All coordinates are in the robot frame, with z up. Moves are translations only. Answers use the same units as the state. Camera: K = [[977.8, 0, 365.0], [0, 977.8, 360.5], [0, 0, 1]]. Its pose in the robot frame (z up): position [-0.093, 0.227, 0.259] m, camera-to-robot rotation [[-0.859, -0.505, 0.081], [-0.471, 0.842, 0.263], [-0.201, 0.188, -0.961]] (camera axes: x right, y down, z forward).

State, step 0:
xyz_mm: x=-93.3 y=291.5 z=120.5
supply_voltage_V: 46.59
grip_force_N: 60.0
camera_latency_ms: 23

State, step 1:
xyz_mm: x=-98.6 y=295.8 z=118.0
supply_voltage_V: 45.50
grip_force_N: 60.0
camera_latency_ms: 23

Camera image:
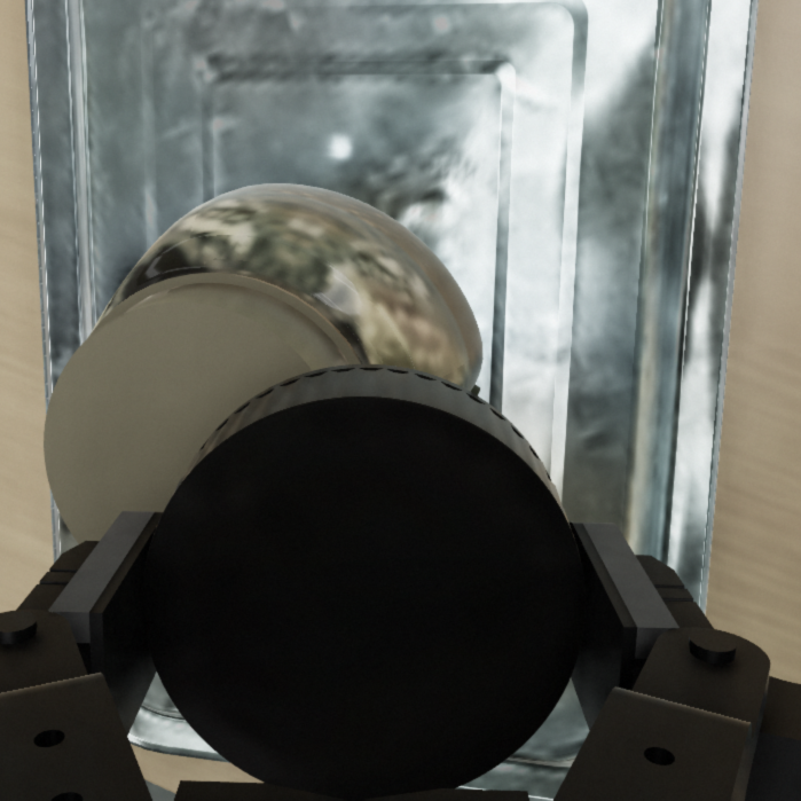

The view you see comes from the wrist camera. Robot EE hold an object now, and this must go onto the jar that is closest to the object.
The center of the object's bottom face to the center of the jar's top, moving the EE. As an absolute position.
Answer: x=-64.7 y=301.2 z=110.8
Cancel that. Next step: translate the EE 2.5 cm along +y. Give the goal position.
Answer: x=-98.6 y=320.8 z=118.0
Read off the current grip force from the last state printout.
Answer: 60.0 N
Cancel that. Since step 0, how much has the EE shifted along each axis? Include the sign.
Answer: x=-5.3 y=4.3 z=-2.5
